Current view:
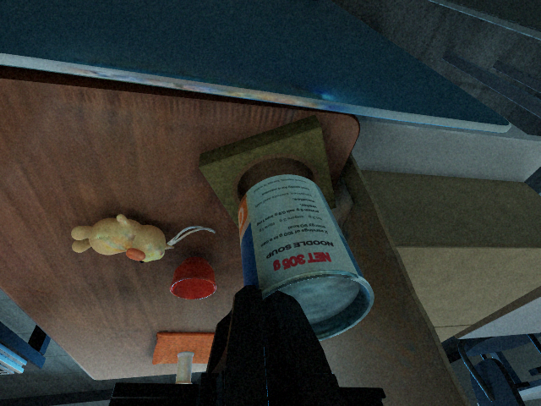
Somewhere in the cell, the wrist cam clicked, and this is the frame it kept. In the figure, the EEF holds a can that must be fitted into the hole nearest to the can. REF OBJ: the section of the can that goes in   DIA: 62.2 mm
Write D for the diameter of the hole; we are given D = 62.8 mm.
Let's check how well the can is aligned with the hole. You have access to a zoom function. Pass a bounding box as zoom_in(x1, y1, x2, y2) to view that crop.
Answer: zoom_in(110, 86, 430, 406)
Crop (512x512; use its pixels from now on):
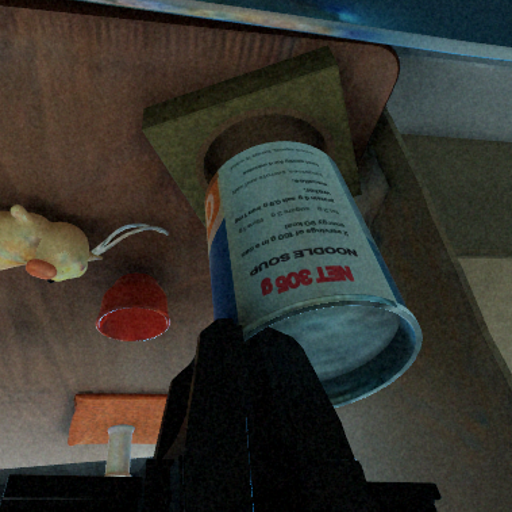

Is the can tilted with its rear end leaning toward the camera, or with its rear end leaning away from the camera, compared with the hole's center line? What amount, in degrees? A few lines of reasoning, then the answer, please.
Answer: Leading end at (274, 199)
50 mm back along its center line: (299, 290)
If it were straight, that would be at (295, 300)
The difference has a component of 7.3 px toward the camera
At about 1.41 px/mm, that's 7.3 / 1.41 = 5.2 mm
Its rear end leans asin(5.2 / 50) = 6° that way, so its leading end points away from the camera
Final answer: toward, 6 degrees

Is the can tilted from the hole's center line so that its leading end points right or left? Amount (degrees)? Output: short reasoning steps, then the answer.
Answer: Leading end at (274, 199)
50 mm back along its center line: (299, 290)
If it were straight, that would be at (295, 300)
The difference has a component of 6.0 px right
At about 2.77 px/mm, that's 6.0 / 2.77 = 2.2 mm
Its rear end leans asin(2.2 / 50) = 3° that way, so its leading end points left
Final answer: left, 3 degrees

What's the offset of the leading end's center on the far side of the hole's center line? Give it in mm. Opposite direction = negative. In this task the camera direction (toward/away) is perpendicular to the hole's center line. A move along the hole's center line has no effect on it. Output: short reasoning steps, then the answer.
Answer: Leading end at (274, 199), hole at (266, 166)
Gap along the axis ≈ 28.6 mm
Pushed straight in, it lands at (265, 157)
Its miss has a component of 8.5 px toward the camera
Scale that way ≈ 1.48 px/mm
Offset = 8.5 / 1.48 = 5.7 mm
Final answer: -5.7

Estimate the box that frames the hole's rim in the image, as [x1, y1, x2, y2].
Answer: [203, 114, 328, 208]

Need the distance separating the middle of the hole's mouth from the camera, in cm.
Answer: 21.7 cm

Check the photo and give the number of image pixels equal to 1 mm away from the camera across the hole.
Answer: 1.5

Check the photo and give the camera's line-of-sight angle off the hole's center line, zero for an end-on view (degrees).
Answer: 43 degrees

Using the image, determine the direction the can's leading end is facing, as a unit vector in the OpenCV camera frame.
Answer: [-0.15, -0.62, 0.77]

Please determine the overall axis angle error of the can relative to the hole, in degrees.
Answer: 6 degrees
